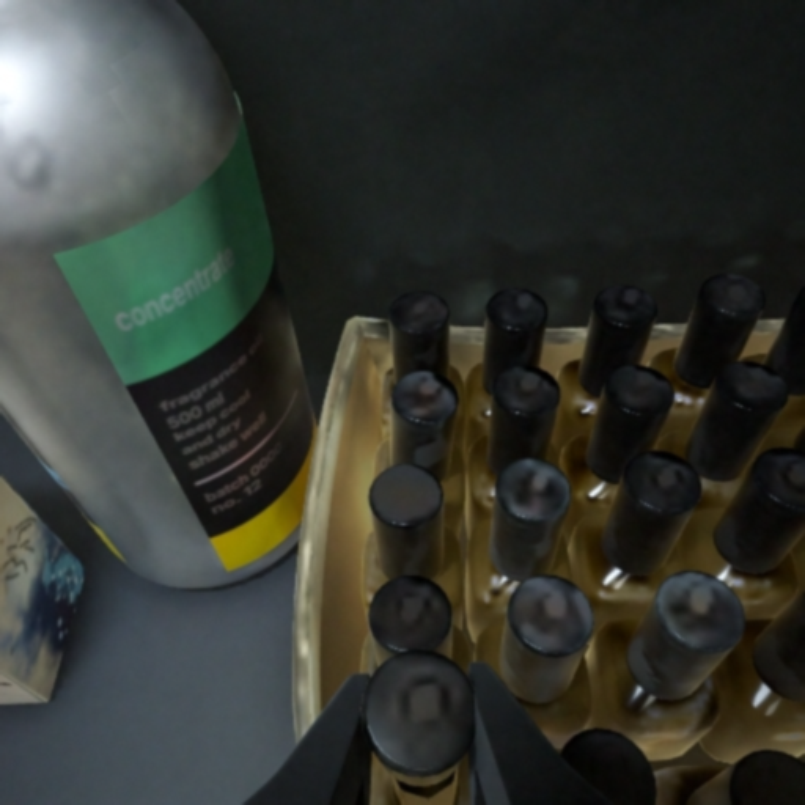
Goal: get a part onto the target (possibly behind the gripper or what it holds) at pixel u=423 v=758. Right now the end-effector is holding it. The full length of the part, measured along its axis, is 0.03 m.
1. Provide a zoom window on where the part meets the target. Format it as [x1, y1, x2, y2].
[290, 555, 540, 805]
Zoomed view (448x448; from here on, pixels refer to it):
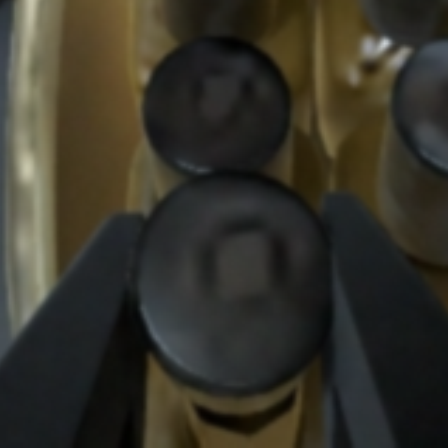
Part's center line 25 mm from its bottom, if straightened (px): (226, 236)
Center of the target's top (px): (240, 364)

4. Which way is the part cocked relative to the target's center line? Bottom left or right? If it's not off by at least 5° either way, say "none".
none

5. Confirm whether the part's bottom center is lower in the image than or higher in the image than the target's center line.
Higher

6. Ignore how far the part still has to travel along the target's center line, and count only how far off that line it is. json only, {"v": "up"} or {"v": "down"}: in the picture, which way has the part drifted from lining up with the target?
{"v": "up"}
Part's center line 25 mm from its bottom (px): (233, 284)
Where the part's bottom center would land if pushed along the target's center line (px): (236, 324)

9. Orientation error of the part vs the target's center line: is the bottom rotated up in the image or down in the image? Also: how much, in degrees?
Up, 8°

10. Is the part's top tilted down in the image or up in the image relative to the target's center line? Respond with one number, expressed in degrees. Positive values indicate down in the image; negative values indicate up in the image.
8

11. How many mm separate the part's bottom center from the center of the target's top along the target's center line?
Can't tell exactly from nearly end-on: roughly 0 to 11 mm. A look from the side would settle it.
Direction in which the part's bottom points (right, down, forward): [0.03, 0.51, 0.86]
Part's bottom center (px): (235, 319)
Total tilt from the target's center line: 8°
